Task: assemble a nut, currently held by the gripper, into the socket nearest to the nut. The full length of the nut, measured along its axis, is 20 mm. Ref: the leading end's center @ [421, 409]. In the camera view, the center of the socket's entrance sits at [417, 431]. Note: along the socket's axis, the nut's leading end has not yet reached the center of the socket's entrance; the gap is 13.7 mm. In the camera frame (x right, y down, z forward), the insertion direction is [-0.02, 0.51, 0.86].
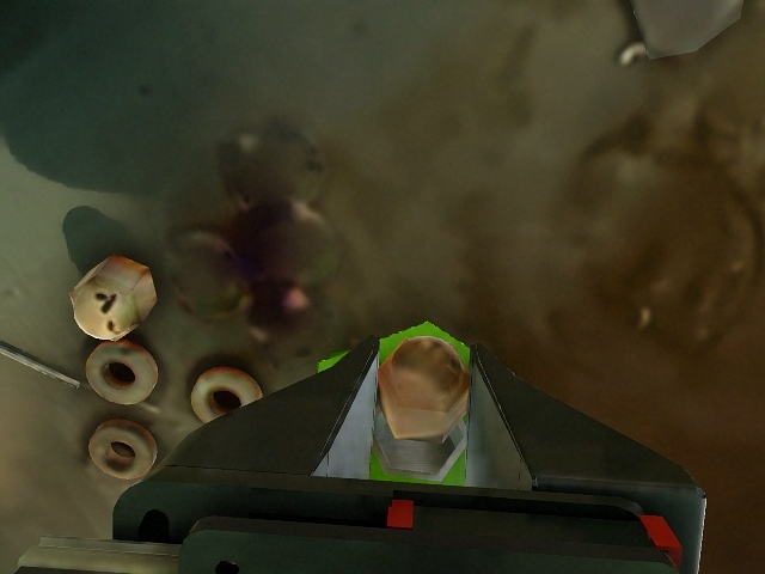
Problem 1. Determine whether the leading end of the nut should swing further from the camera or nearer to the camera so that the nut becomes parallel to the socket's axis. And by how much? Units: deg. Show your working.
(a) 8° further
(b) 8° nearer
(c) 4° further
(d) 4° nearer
Leading end at [421, 409]
20 mm back along its center line: [427, 356]
If it were straight, that would be at [427, 369]
The difference has a component of 13.0 px further from the camera
At about 4.63 px/mm, that's 13.0 / 4.63 = 2.8 mm
Its back end leans asin(2.8 / 20) = 8° that way, so its leading end points nearer to the camera
Final answer: a
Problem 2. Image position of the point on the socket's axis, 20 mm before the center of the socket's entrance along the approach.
[421, 396]
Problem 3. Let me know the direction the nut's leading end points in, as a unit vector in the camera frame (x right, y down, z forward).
[-0.02, 0.63, 0.78]
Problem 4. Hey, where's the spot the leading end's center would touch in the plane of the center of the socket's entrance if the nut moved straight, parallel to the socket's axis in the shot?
[418, 432]
